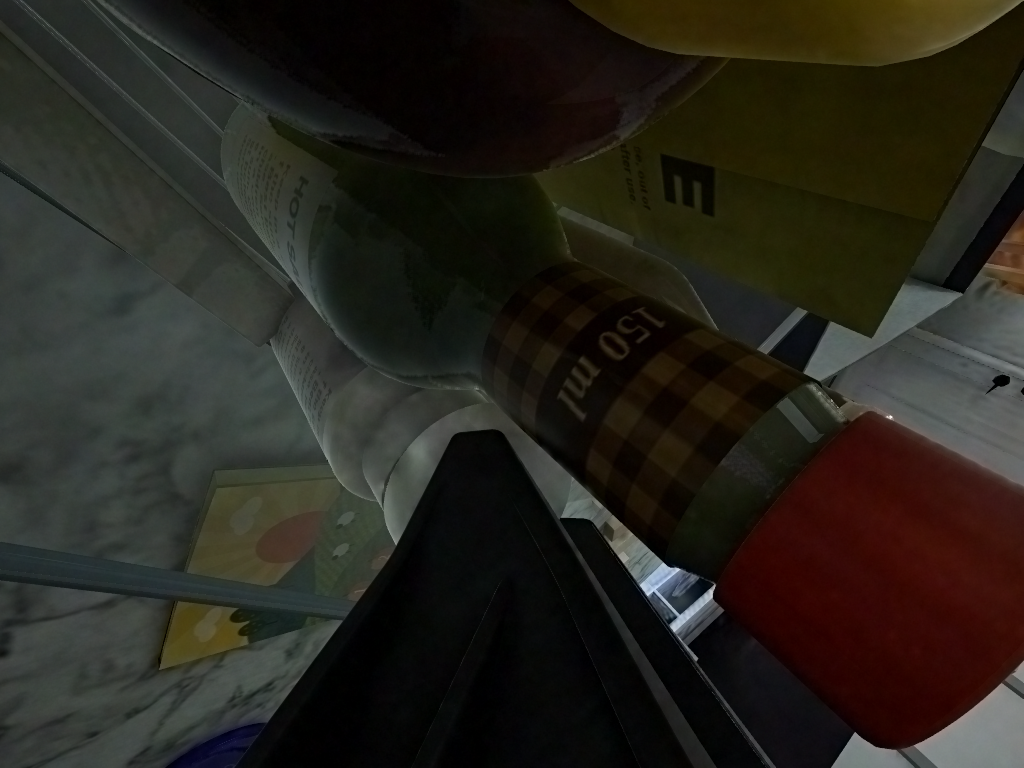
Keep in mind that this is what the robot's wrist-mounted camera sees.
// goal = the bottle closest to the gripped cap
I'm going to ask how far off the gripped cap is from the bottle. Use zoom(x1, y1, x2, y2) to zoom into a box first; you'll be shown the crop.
zoom(350, 350, 590, 590)
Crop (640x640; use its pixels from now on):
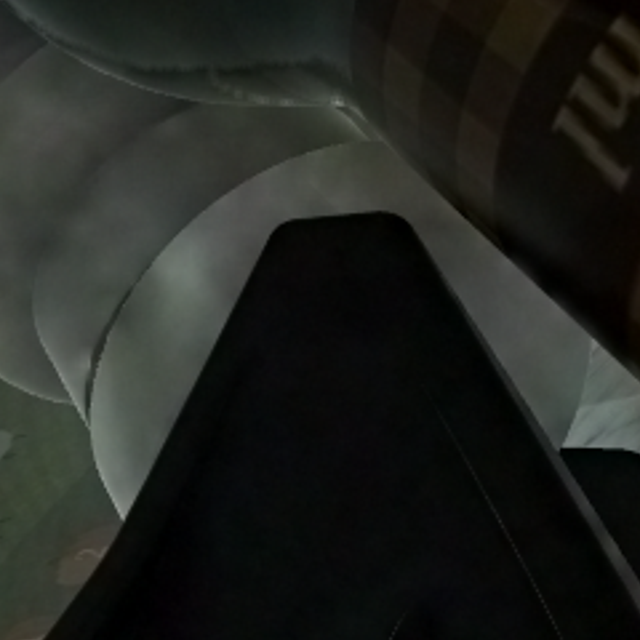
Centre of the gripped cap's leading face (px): x=318, y=350
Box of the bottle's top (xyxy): [88, 166, 439, 481]
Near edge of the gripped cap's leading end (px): x=206, y=201
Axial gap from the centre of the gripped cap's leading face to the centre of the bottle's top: 5.0 mm
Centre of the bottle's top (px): x=277, y=330
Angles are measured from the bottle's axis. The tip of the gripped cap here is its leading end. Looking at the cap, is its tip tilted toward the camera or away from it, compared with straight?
away
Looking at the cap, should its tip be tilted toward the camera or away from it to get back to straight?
toward
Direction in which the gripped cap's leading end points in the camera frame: [-0.53, -0.40, 0.75]
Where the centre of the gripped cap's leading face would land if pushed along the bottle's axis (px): x=294, y=318
